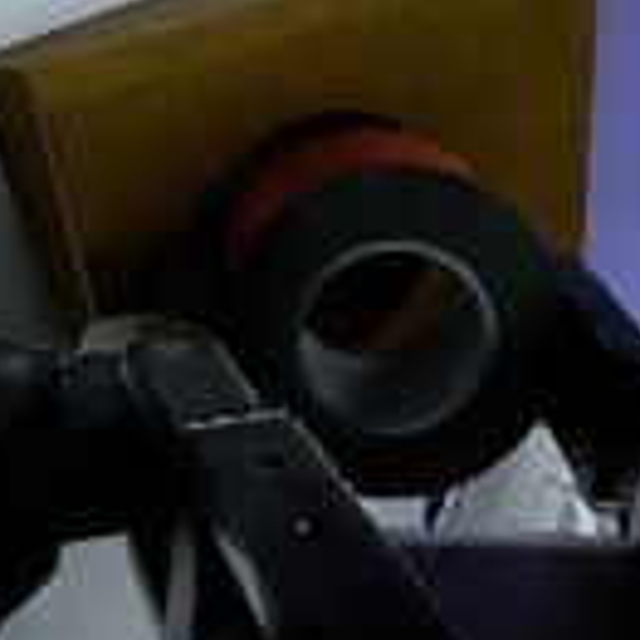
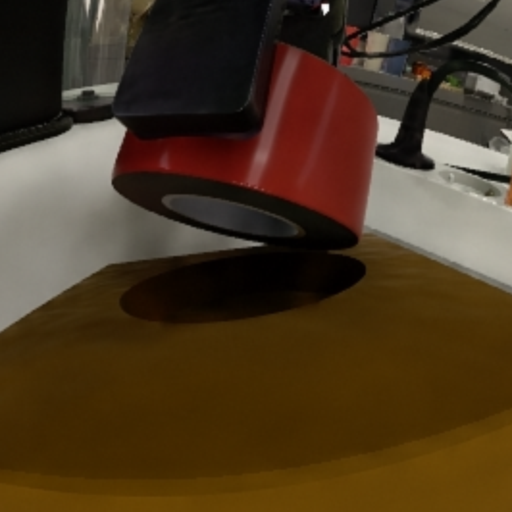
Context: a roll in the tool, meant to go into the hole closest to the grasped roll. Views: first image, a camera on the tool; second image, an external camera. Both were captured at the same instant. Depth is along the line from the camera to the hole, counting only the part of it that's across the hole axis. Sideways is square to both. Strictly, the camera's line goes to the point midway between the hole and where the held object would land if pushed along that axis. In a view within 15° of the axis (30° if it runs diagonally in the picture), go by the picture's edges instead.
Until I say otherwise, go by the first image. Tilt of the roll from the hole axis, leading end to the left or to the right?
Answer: right
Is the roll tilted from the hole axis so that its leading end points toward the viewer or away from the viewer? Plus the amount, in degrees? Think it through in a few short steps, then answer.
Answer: If it were straight, the roll would be seen about 45° from end-on
It's seen about 21° from end-on
Its back end leans 45 - 21 = 24° toward the viewer, so its leading end points away from the viewer
Answer: away, 24°
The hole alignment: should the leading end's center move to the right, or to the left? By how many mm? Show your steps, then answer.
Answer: Leading end at (365, 280), hole at (315, 247)
Gap along the axis ≈ 12.9 mm
Pushed straight in, it lands at (331, 241)
Its miss has a component of 15.8 px to the right
Scale that way ≈ 5.55 px/mm
Offset = 15.8 / 5.55 = 2.8 mm
Answer: left, 2.8 mm
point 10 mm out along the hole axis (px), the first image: (341, 277)
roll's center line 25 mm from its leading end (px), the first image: (392, 336)
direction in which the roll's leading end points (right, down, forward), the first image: [0.00, -0.20, 0.98]
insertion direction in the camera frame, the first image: [-0.35, -0.44, 0.83]
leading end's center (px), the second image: (232, 219)
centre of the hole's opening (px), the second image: (241, 277)
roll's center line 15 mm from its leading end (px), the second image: (250, 151)
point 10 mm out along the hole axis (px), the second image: (235, 231)
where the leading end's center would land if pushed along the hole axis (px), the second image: (241, 281)
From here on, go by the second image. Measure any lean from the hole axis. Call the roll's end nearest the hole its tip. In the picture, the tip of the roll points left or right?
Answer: left
